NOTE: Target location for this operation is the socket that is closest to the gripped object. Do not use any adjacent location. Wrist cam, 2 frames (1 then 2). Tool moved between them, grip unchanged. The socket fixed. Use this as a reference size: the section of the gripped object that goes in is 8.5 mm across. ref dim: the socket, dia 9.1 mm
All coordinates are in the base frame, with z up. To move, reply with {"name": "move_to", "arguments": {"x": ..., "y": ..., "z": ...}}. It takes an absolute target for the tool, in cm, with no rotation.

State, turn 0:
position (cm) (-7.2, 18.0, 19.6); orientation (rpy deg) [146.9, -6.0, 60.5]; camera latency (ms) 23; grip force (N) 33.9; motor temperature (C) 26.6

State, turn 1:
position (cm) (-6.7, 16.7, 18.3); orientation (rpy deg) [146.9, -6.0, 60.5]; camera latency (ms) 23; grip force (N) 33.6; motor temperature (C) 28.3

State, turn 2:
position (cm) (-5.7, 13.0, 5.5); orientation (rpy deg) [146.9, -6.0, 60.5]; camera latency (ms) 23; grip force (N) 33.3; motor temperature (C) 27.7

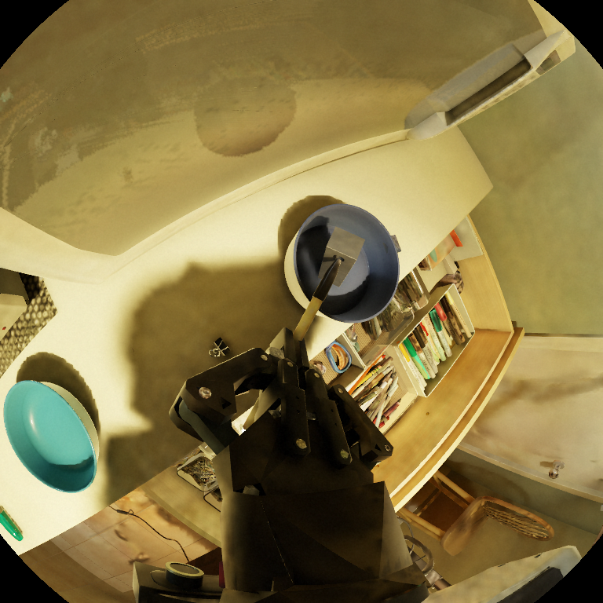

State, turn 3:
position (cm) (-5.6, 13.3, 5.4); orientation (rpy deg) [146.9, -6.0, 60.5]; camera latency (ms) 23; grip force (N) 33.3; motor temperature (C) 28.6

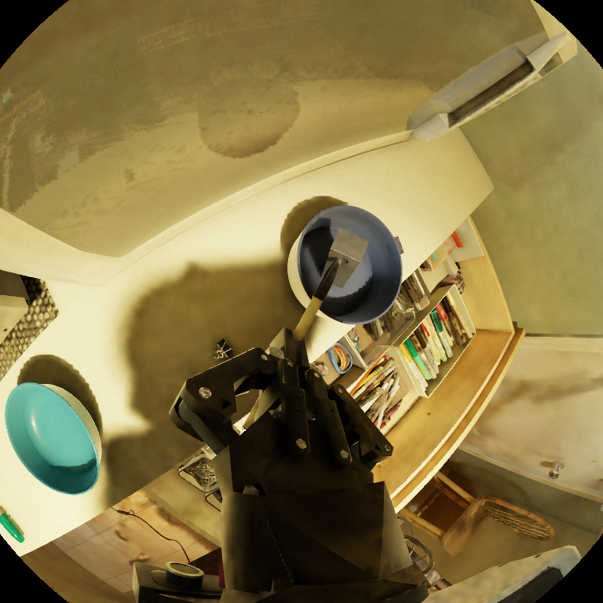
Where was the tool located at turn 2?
(-5.7, 13.0, 5.5)

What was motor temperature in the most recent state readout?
28.6 C
